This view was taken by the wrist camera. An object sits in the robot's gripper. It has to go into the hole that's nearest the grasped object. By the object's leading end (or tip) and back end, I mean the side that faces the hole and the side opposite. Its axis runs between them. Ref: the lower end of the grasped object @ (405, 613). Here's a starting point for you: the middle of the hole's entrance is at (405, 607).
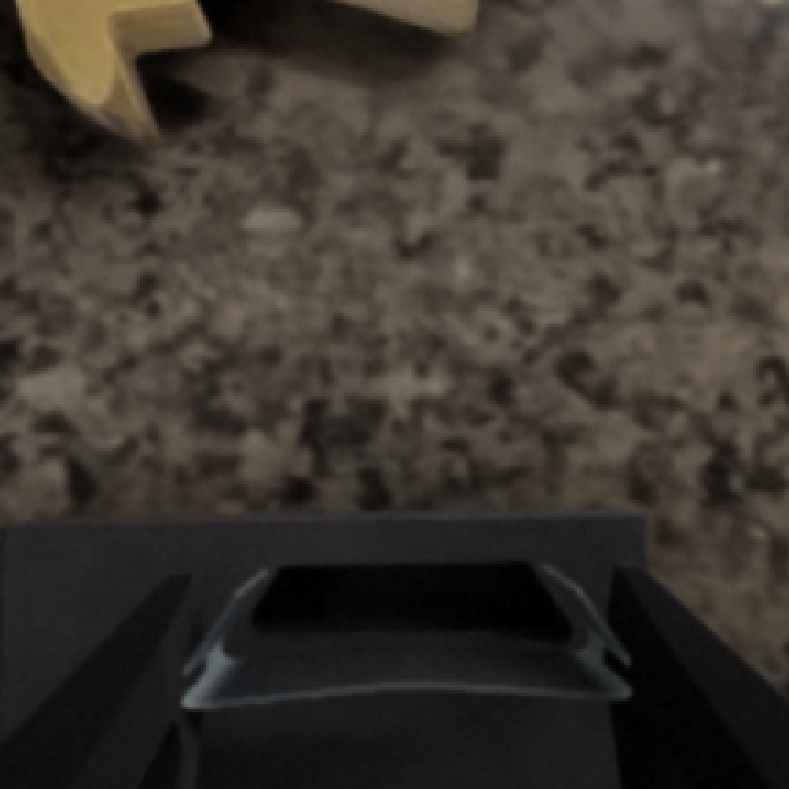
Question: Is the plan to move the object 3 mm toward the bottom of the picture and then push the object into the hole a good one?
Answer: Yes. It's already straight, so go ahead.
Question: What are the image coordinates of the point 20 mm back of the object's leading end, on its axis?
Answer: (407, 641)
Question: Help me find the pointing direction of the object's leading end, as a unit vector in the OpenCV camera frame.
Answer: [-0.03, 0.12, 0.99]
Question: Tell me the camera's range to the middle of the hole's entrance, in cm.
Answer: 14.9 cm
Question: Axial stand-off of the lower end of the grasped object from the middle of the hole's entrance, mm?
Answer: Can't tell exactly from nearly end-on: roughly 14 to 30 mm. A side view would help.
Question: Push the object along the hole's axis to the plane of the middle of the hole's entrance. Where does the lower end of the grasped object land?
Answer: (404, 589)
